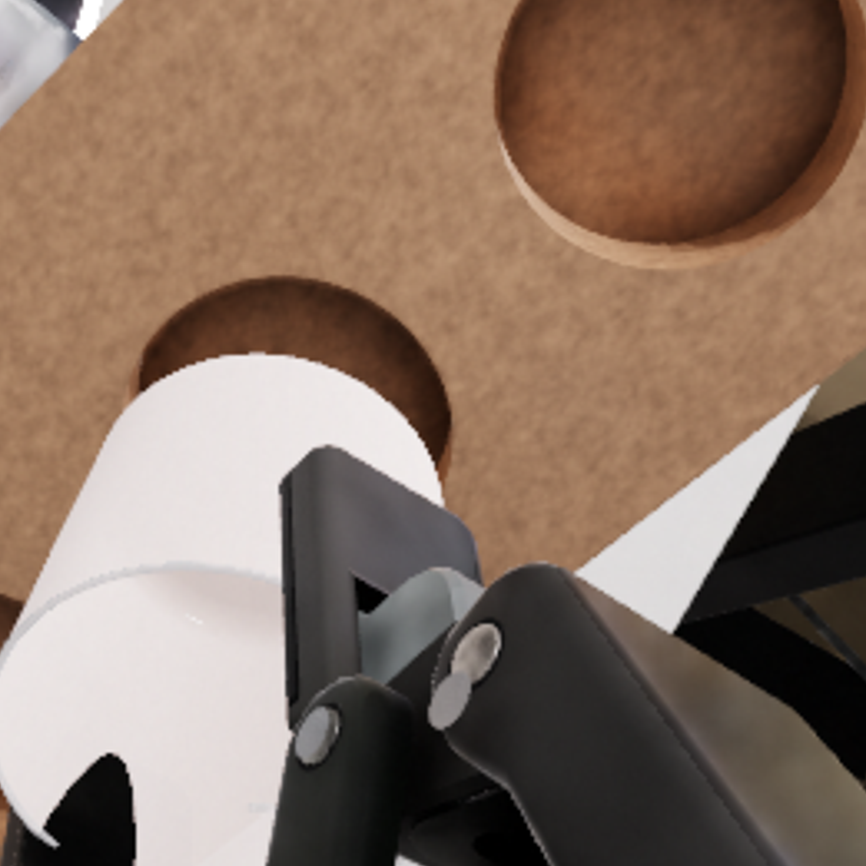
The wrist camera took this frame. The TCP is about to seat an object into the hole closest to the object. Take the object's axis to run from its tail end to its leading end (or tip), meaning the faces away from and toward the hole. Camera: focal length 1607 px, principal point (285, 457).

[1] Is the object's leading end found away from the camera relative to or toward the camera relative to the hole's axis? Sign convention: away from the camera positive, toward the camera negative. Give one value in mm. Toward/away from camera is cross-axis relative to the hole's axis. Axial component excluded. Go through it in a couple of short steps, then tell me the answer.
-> Leading end at (270, 497), hole at (285, 436)
Gap along the axis ≈ 22.0 mm
Pushed straight in, it lands at (285, 434)
Its miss has a component of 2.5 px toward the camera
Scale that way ≈ 6.61 px/mm
Offset = 2.5 / 6.61 = 0.4 mm
Answer: -0.4

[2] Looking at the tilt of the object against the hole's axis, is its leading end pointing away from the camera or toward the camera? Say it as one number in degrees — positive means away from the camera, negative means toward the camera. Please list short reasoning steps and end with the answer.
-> Leading end at (270, 497)
30 mm back along its center line: (236, 645)
If it were straight, that would be at (243, 607)
The difference has a component of 39.8 px away from the camera
At about 7.91 px/mm, that's 39.8 / 7.91 = 5.0 mm
Its tail end leans asin(5.0 / 30) = 10° that way, so its leading end points toward the camera
Answer: -10

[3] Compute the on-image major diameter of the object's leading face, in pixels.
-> 336 px

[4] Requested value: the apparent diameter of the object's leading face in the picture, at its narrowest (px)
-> 278 px

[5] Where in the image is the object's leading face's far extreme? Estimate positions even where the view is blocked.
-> (238, 625)

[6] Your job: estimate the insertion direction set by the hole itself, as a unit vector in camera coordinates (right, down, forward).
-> [0.09, -0.38, 0.92]

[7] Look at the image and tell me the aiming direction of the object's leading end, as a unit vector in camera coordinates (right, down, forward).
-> [0.12, -0.53, 0.84]

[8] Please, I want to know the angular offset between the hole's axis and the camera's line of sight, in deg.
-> 22 degrees

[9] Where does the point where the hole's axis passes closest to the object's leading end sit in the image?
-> (270, 500)
